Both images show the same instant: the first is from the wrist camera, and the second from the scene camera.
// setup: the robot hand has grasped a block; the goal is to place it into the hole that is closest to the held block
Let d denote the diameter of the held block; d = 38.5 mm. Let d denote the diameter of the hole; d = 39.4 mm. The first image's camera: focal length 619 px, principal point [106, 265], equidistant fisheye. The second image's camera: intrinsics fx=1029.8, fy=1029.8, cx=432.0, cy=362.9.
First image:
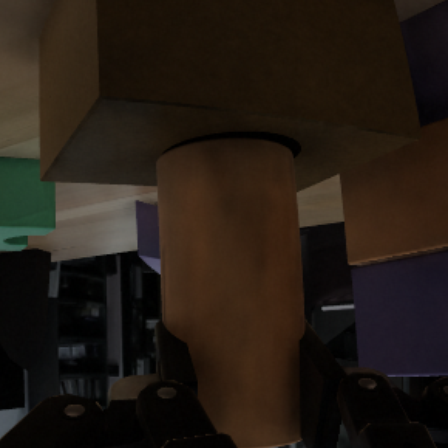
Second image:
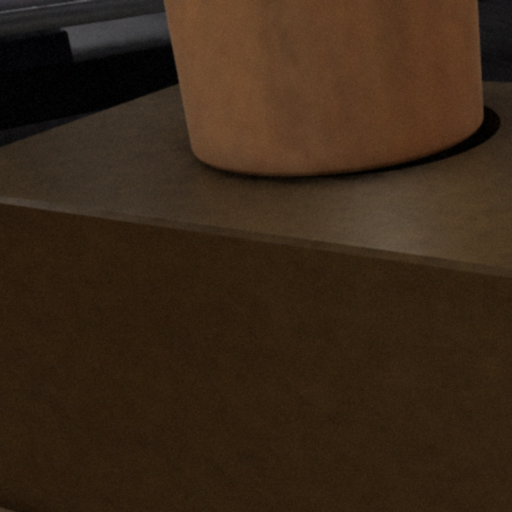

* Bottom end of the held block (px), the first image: [224, 159]
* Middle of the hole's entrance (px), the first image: [230, 155]
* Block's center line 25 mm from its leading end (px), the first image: [230, 249]
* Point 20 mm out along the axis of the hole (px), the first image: [236, 227]
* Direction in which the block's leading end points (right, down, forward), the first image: [-0.02, -0.99, 0.13]
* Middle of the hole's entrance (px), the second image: [354, 130]
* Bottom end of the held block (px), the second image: [339, 131]
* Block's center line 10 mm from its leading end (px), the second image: [329, 53]
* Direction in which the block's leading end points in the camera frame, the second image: [0.08, 0.88, 0.47]
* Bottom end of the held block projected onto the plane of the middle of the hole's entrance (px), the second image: [339, 135]
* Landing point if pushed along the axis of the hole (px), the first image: [224, 157]

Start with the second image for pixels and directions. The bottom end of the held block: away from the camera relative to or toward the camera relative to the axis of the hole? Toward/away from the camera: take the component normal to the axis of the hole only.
Toward

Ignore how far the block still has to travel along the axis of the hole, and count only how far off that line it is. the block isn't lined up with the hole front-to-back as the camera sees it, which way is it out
forward, toward the camera

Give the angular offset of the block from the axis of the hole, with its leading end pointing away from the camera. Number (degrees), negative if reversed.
0

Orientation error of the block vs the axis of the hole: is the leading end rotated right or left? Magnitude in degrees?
Right, 1°

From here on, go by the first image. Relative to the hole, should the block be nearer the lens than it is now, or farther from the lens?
Nearer

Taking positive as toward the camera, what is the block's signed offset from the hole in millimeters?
-1.8 mm
